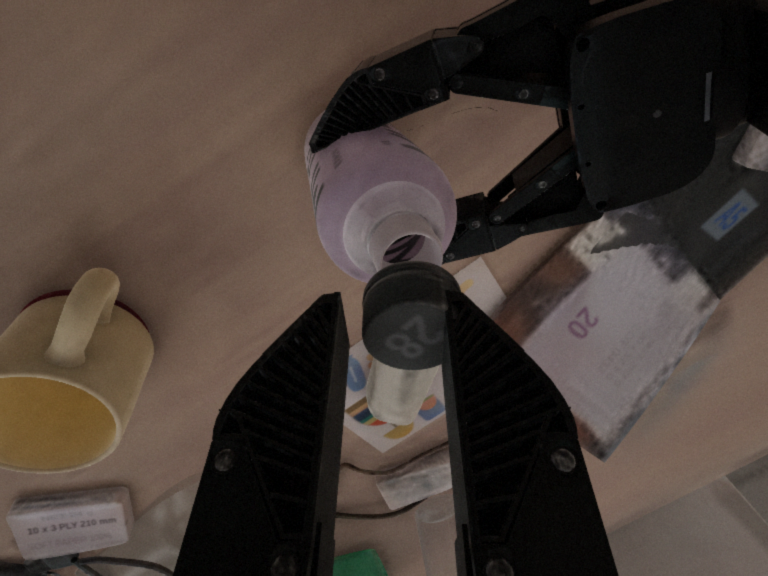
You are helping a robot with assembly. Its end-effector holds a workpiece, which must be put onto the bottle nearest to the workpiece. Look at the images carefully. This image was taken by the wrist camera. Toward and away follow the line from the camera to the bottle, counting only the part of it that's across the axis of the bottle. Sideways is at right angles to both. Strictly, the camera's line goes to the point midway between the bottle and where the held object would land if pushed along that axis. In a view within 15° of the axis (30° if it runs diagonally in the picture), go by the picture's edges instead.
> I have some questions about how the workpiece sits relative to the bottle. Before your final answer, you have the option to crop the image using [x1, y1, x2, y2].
[340, 170, 550, 380]
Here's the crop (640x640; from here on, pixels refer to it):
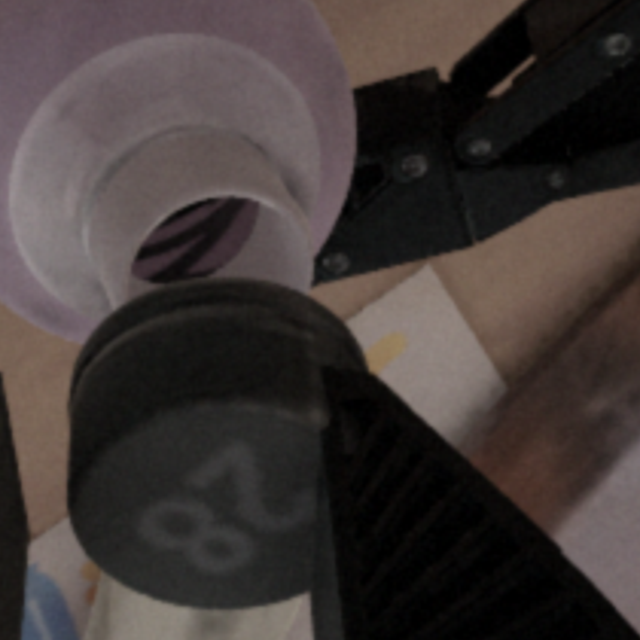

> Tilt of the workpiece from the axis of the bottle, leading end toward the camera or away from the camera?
Toward

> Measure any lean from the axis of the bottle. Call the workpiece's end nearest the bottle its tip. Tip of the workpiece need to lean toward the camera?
No

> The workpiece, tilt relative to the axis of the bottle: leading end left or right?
Right

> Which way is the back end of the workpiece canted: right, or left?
It's canted left.
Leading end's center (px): [219, 392]
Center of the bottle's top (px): [217, 280]
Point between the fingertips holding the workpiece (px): [219, 441]
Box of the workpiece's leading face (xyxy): [70, 272, 369, 494]
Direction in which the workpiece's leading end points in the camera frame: [0.02, -0.65, 0.76]
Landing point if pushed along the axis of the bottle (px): [170, 291]
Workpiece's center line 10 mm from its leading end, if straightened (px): [246, 448]
